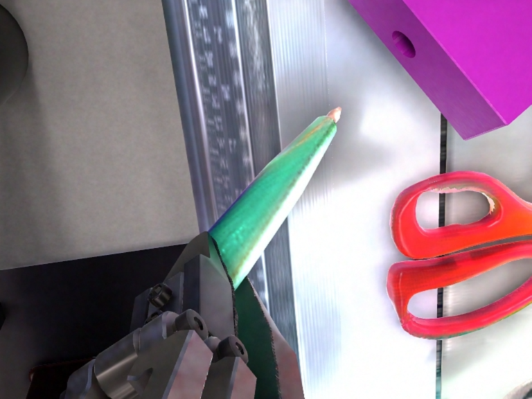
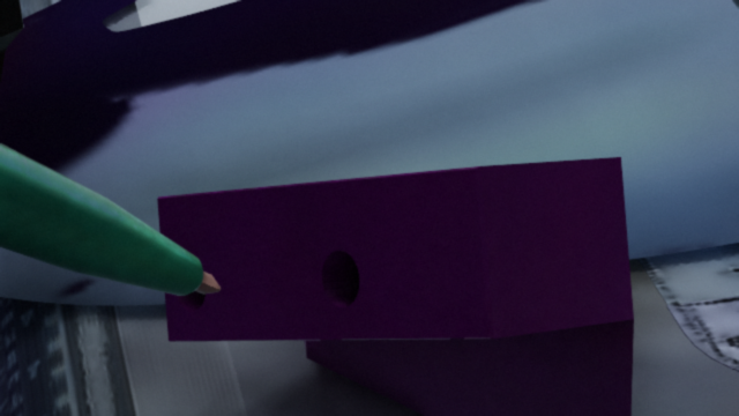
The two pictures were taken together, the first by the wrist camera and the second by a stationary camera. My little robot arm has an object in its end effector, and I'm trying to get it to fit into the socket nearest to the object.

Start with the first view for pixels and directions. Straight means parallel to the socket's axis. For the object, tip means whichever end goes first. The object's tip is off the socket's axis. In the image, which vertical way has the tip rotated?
Up

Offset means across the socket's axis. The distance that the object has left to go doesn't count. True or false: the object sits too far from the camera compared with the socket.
False

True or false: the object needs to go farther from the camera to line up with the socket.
True

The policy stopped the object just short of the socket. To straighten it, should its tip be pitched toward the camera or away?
Its tip should be pitched toward the camera.

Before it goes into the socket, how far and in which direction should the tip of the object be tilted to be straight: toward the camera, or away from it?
21° toward the camera

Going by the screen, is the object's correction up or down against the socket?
The correction is up on the screen.

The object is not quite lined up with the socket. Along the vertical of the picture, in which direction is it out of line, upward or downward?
Downward

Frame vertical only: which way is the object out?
Toward the bottom
